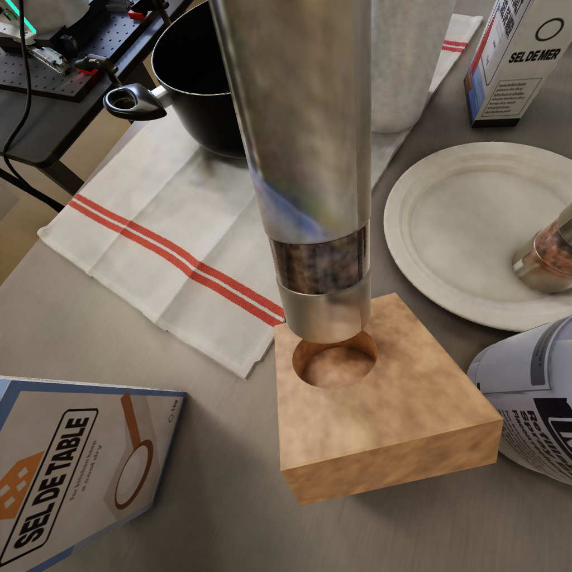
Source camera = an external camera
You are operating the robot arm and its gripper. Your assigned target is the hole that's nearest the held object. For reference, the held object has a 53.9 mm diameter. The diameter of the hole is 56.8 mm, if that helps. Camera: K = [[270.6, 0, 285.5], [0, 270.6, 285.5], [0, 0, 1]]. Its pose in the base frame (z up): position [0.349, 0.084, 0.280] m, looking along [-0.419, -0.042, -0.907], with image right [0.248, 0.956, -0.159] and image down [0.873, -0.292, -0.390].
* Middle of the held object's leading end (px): [327, 313]
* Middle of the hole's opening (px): [333, 352]
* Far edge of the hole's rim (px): [326, 326]
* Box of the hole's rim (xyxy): [292, 325, 377, 388]
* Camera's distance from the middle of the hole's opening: 19.0 cm
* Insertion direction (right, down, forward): [0.28, 0.84, 0.47]
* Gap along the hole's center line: 27.3 mm
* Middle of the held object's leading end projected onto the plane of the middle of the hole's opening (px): [335, 344]
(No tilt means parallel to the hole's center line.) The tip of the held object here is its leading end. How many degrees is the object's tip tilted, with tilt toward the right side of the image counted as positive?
-6°
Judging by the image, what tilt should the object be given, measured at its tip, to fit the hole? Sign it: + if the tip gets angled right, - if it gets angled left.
6°
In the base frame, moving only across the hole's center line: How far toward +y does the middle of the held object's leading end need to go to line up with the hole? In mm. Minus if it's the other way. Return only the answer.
-3.5
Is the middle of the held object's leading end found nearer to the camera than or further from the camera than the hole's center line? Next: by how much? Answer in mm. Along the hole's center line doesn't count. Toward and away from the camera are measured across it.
7.7 mm further
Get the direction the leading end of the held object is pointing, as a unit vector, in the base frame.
[0.50, -0.09, -0.86]
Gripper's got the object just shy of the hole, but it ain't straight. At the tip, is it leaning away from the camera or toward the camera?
Away
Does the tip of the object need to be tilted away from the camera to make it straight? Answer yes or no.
no
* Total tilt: 8°
